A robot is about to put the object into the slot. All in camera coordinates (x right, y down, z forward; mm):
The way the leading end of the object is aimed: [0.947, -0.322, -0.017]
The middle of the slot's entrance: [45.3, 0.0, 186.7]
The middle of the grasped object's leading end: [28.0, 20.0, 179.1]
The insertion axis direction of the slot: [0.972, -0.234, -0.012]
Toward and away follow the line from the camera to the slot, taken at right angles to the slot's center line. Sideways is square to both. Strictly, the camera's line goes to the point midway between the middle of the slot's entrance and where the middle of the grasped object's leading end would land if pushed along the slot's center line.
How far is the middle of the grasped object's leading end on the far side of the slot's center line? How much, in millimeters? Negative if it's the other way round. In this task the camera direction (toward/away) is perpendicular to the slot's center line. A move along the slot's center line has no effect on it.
-6.3
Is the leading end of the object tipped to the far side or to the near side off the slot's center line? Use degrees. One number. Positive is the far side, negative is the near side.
-1
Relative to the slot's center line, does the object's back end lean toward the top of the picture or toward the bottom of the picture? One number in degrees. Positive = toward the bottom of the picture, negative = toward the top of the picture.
5
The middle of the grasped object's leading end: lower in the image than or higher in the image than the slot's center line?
Lower
